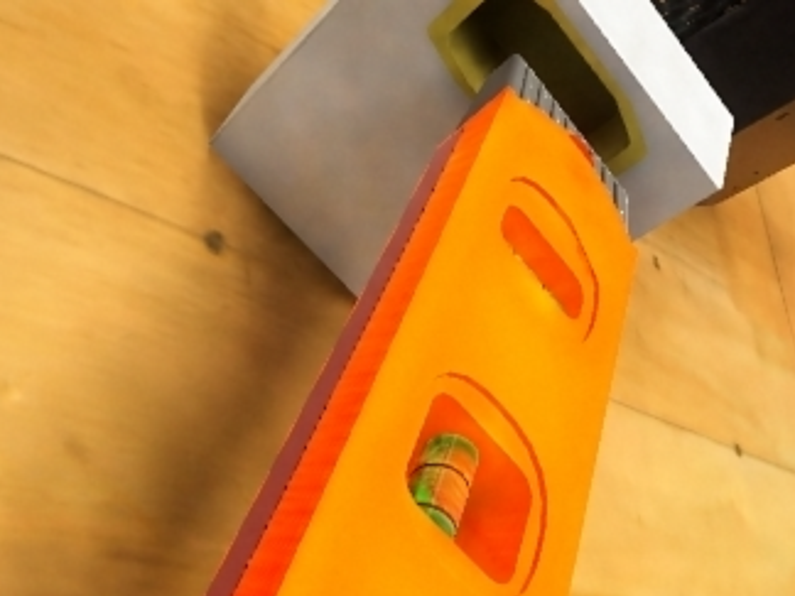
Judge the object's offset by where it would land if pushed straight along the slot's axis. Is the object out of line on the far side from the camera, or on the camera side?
On the far side from the camera, 5.1 mm.
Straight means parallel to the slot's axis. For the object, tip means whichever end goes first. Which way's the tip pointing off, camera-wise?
Away from the camera.
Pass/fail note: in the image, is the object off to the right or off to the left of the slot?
Off to the right
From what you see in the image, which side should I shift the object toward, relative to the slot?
The left
